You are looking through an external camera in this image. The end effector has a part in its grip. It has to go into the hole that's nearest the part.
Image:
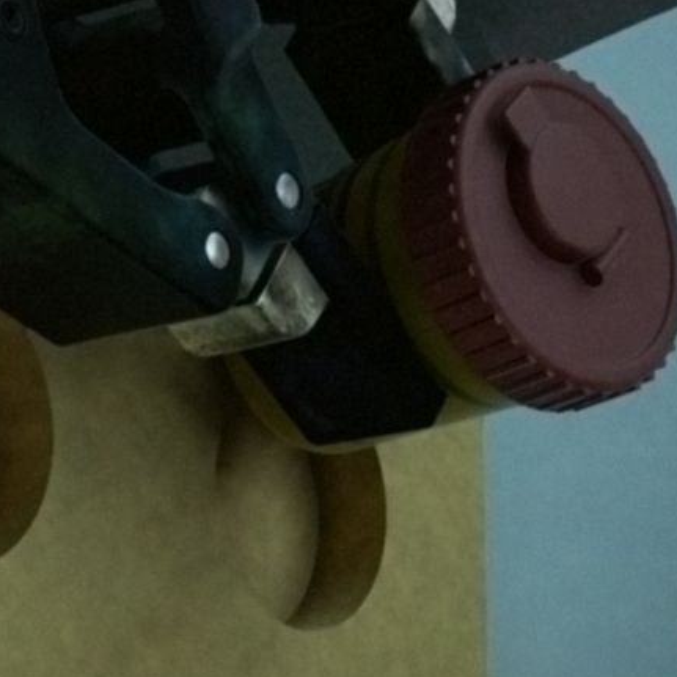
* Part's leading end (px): (303, 334)
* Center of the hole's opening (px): (303, 495)
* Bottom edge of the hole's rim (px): (326, 630)
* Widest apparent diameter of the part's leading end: 253 px
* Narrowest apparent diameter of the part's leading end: 169 px
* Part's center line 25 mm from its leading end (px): (423, 285)
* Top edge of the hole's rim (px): (281, 361)
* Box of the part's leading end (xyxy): [209, 213, 393, 455]
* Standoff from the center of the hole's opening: 5 mm
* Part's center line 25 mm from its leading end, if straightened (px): (438, 308)
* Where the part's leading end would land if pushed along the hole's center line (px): (280, 338)
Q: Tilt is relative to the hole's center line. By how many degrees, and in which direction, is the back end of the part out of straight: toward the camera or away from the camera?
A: 5.4°, toward the camera
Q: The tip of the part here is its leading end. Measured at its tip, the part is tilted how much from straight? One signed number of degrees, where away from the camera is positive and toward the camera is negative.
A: +5.4°
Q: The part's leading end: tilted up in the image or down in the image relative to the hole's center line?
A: Down
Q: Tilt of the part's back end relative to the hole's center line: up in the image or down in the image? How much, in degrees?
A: 8.2° up
